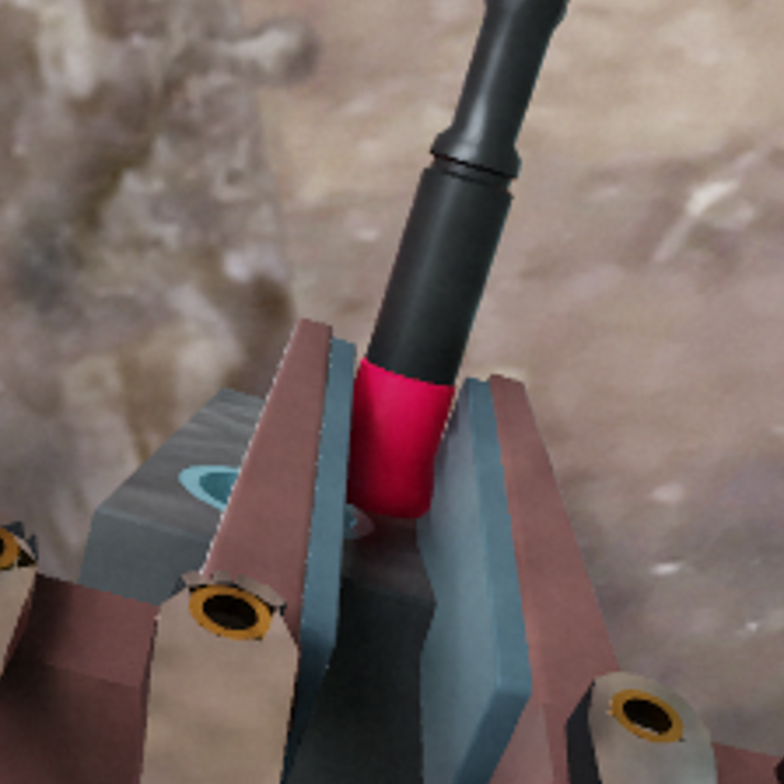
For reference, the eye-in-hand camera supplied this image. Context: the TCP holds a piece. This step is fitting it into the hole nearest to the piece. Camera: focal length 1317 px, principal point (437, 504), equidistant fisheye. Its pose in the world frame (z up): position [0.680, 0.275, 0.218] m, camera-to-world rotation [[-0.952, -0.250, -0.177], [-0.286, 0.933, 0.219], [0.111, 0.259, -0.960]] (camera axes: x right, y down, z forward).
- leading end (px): (371, 497)
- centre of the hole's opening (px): (277, 500)
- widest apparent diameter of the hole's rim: 163 px
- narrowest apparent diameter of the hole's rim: 41 px
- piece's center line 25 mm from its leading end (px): (432, 296)
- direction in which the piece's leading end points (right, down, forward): [-0.29, 0.93, 0.23]
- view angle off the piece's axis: 76°
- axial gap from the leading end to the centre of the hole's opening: 3.7 mm
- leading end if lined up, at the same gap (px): (285, 471)
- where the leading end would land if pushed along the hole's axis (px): (362, 525)
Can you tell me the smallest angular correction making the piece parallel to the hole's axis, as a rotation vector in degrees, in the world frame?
[1, 0, 0]
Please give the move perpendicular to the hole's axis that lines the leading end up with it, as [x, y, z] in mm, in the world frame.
[10.6, 0.0, -1.5]
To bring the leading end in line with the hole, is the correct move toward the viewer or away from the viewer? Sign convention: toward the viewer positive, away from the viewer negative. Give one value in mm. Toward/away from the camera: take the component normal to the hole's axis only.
-0.4
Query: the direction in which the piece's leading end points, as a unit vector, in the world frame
[0.01, 1.00, -0.01]
